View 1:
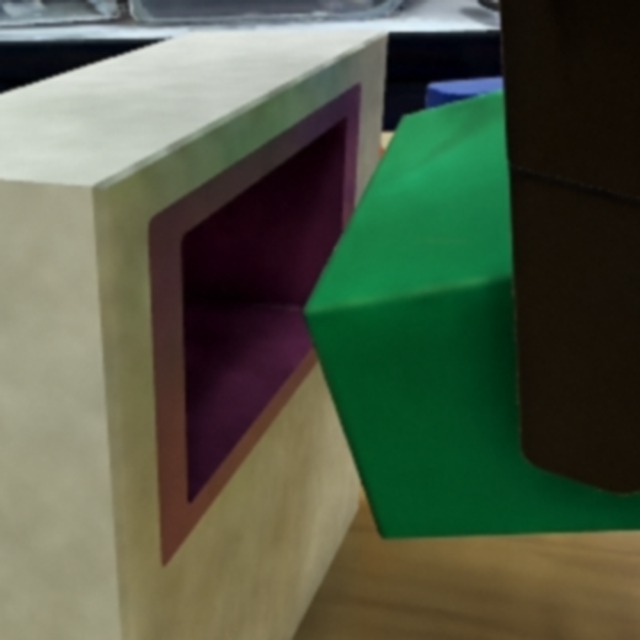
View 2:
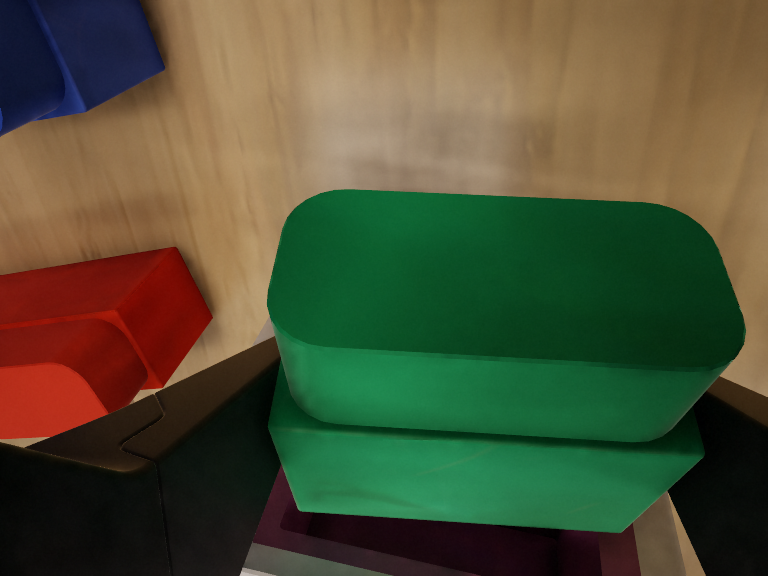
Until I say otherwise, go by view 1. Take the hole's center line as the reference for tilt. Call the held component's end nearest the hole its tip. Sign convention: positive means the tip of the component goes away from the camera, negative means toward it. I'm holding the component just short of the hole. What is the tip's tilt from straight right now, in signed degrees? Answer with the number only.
5

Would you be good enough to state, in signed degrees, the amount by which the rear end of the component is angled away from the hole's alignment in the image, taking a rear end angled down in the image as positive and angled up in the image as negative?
-17°

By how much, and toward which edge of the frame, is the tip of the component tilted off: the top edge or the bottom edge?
17° toward the bottom edge
